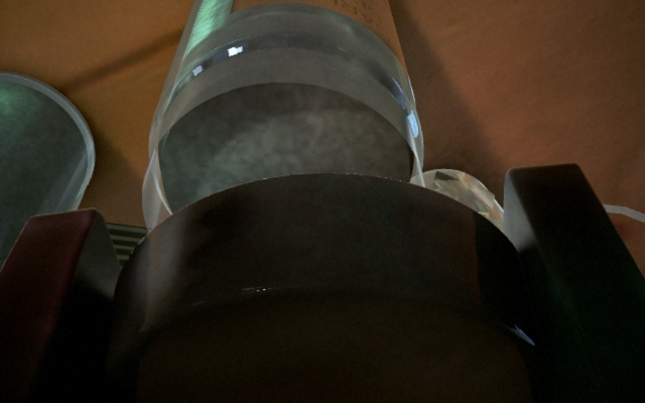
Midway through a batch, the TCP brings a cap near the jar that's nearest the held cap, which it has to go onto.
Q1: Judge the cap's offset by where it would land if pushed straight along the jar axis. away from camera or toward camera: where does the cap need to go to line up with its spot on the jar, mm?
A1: away from camera, 2.9 mm
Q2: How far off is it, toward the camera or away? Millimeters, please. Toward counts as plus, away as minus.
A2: +2.9 mm
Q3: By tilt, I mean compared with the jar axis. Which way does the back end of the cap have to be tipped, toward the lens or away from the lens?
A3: Toward the lens
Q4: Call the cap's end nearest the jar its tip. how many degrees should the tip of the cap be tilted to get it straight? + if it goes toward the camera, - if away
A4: -11°
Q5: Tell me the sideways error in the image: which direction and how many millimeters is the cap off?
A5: Right, 4.7 mm
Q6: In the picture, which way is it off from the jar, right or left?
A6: right
